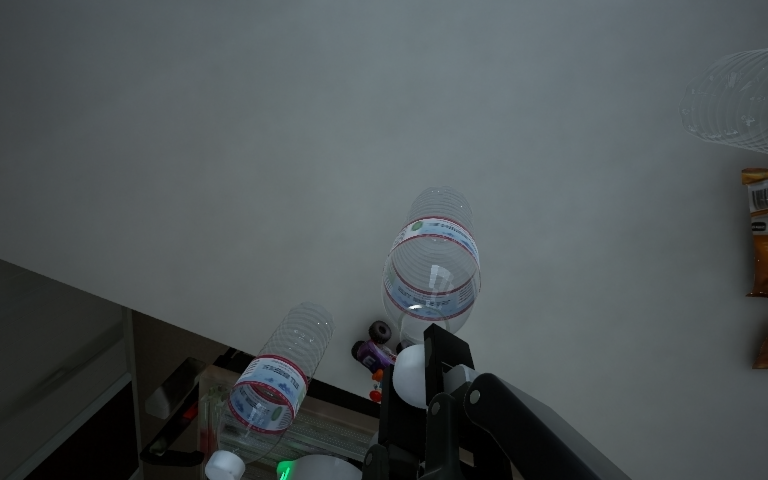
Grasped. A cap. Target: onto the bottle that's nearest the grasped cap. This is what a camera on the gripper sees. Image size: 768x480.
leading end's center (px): (425, 368)
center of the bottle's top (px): (421, 340)
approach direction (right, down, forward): [0.19, -0.41, 0.89]
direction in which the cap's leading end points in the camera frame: [0.20, -0.39, 0.90]
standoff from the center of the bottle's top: 15.2 mm
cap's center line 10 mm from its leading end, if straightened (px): (423, 385)
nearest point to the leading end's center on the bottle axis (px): (418, 362)
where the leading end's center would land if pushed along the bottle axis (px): (427, 345)

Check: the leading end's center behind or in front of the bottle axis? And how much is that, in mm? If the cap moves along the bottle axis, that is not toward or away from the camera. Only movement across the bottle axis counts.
behind, 2.8 mm

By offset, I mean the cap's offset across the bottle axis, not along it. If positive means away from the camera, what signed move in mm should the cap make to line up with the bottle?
-2.8 mm
